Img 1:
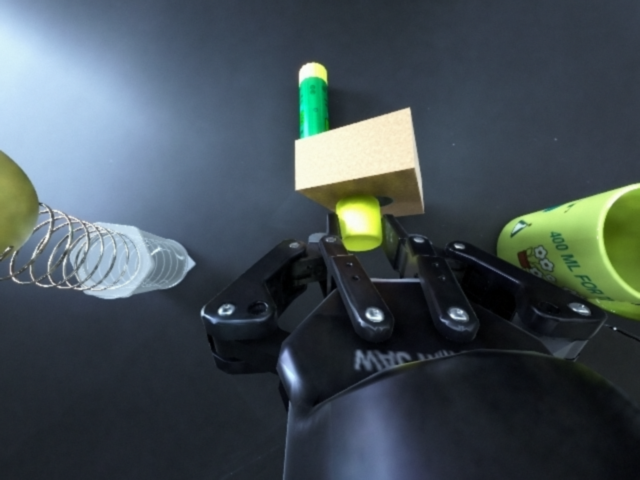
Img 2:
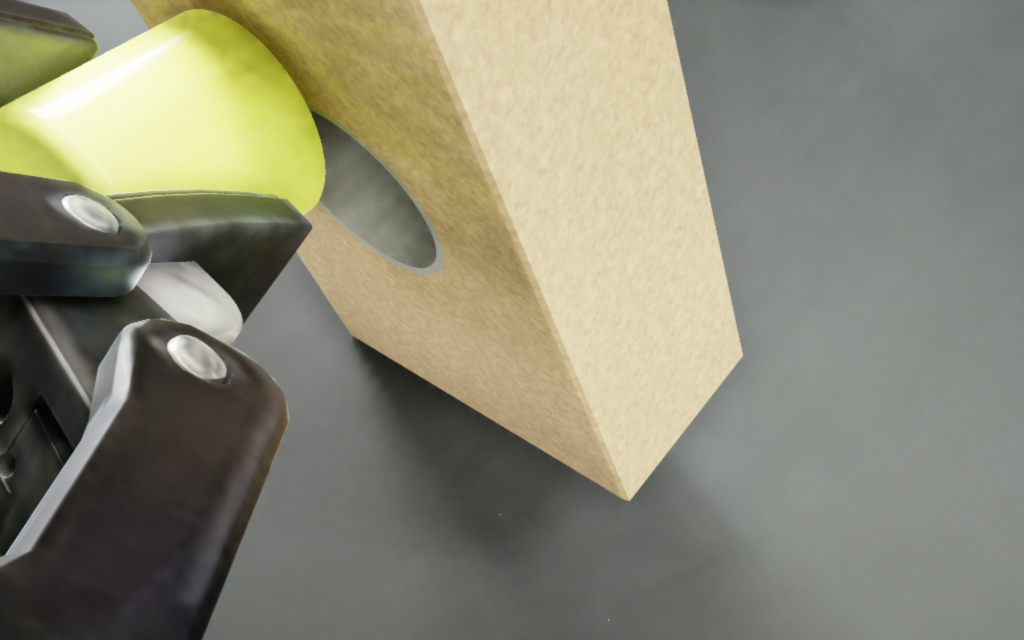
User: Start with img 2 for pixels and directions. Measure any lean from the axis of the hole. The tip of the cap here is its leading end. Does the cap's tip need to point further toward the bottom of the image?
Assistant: No
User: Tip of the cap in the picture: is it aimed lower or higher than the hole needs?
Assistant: lower
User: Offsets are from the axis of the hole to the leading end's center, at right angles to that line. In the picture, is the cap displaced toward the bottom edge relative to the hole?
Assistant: No
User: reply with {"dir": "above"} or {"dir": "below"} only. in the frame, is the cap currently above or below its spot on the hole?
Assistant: {"dir": "above"}
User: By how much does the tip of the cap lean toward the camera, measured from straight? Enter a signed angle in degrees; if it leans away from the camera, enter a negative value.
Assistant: -14°
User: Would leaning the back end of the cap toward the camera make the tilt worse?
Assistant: Yes
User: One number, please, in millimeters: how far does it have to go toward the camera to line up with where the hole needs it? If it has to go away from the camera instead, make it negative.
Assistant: -5.4 mm
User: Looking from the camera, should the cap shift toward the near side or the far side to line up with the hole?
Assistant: Far side
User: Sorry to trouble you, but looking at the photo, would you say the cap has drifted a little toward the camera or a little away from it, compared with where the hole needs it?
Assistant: toward
